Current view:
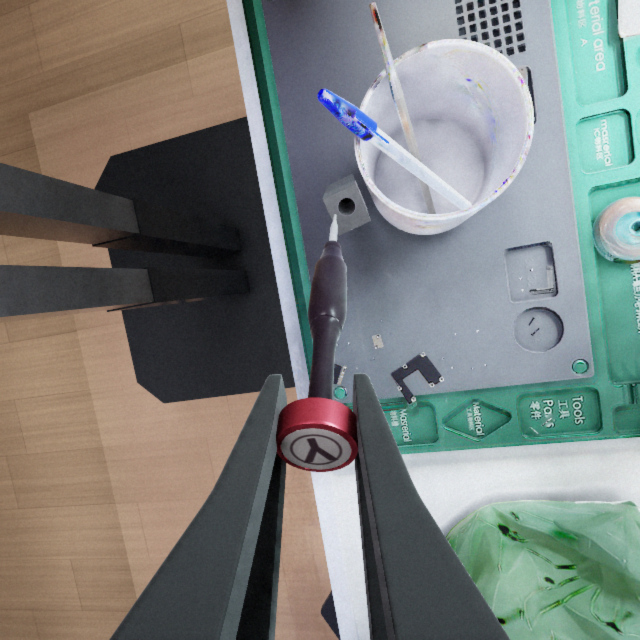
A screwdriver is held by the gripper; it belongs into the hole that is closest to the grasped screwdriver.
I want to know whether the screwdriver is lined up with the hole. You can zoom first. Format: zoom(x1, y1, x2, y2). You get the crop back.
zoom(300, 170, 400, 270)
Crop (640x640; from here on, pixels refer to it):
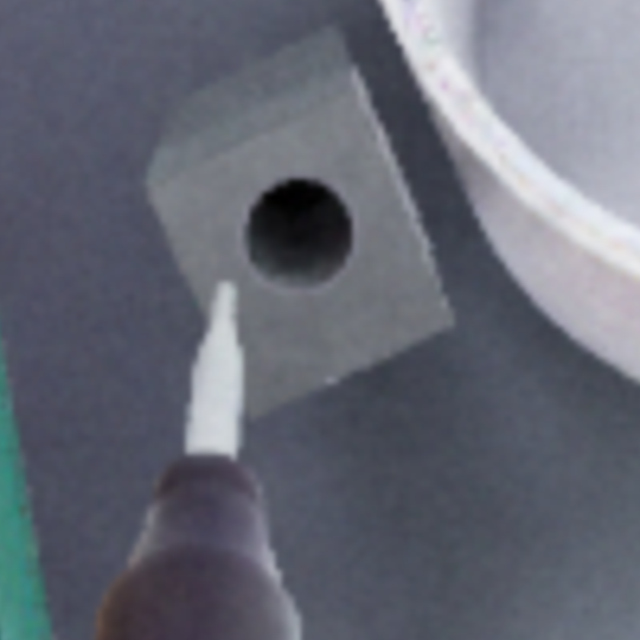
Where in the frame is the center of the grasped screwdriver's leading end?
(225, 284)
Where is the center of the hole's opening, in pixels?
(299, 235)
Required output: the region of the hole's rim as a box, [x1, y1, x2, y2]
[245, 179, 352, 290]
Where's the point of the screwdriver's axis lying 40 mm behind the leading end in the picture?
(205, 535)
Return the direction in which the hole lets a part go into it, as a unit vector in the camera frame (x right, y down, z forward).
[0.05, -0.43, 0.90]
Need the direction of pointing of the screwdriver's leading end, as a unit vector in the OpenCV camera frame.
[0.06, -0.61, 0.79]
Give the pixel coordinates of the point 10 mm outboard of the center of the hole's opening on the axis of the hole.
(300, 257)
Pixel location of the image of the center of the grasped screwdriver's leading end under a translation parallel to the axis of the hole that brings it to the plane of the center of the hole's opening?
(226, 268)
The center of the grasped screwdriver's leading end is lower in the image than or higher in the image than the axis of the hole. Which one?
lower
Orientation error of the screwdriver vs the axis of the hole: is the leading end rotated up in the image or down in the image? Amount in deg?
up, 13 degrees
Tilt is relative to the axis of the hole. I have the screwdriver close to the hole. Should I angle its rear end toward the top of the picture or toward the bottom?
Top
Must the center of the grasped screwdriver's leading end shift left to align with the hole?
no
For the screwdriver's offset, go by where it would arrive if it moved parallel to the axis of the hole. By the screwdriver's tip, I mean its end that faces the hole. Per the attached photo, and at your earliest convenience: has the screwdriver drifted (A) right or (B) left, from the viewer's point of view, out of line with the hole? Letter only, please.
B
